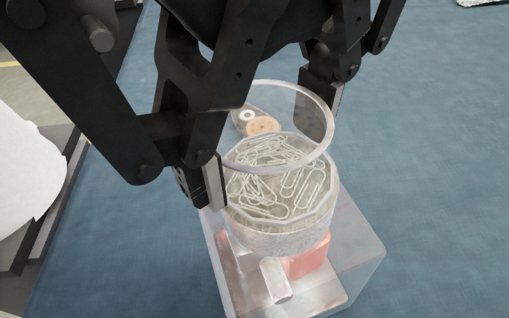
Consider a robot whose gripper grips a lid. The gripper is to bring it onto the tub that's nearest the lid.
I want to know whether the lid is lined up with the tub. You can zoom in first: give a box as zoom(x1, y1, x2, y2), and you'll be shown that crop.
zoom(120, 48, 390, 318)
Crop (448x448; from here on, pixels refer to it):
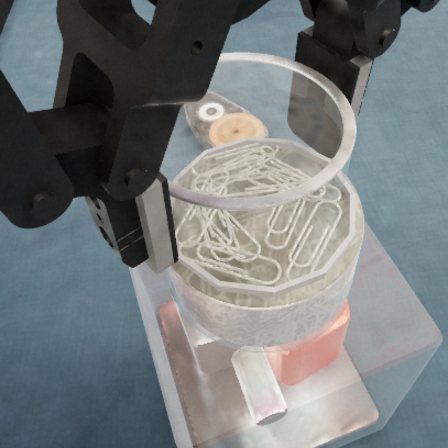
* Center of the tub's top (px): (258, 204)
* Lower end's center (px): (238, 149)
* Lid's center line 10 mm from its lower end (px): (238, 123)
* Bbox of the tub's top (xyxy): [163, 136, 355, 290]
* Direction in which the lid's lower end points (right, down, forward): [0.03, 0.66, 0.75]
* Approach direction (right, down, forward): [0.08, 0.63, 0.77]
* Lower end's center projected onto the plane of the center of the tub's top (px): (240, 173)
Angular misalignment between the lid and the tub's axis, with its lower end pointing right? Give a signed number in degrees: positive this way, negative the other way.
-2.7
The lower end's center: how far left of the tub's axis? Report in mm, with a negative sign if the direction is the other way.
4.7
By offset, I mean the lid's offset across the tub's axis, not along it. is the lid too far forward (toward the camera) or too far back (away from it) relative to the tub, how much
too far back, 12.1 mm
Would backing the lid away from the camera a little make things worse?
Yes
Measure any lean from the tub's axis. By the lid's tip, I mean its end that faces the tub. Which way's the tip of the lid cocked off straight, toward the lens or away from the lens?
Toward
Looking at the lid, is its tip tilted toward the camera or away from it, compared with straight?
toward
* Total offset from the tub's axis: 13.0 mm
